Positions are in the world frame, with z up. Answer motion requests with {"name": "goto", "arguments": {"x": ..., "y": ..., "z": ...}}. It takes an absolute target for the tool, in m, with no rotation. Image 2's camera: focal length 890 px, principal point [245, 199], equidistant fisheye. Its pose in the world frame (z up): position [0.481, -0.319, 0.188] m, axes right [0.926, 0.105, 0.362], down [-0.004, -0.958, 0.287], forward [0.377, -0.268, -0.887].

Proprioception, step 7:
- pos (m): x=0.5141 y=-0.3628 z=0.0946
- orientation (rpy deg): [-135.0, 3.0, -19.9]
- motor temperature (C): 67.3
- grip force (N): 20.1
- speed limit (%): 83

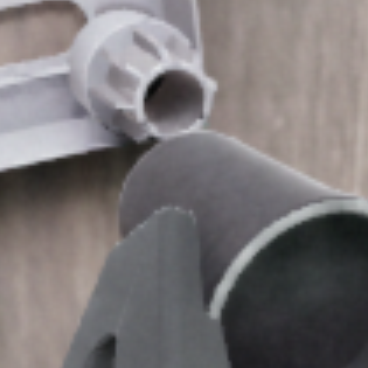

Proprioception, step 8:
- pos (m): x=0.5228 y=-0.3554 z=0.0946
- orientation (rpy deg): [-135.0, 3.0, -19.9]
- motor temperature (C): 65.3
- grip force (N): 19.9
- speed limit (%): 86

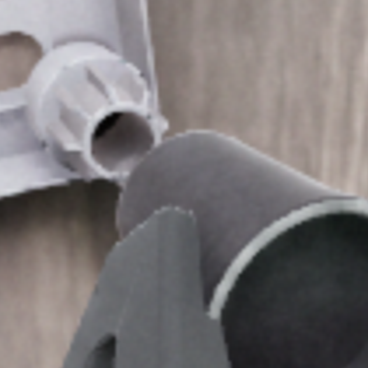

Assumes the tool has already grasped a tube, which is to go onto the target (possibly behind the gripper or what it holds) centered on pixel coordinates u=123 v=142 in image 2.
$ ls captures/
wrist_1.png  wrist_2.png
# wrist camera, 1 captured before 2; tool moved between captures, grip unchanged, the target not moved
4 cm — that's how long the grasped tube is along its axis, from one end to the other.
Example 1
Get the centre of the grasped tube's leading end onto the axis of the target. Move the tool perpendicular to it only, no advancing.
{"name": "goto", "arguments": {"x": 0.5206, "y": -0.3537, "z": 0.0946}}
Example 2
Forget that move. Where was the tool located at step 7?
x=0.5141 y=-0.3628 z=0.0946
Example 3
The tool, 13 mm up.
{"name": "goto", "arguments": {"x": 0.5228, "y": -0.3554, "z": 0.1076}}
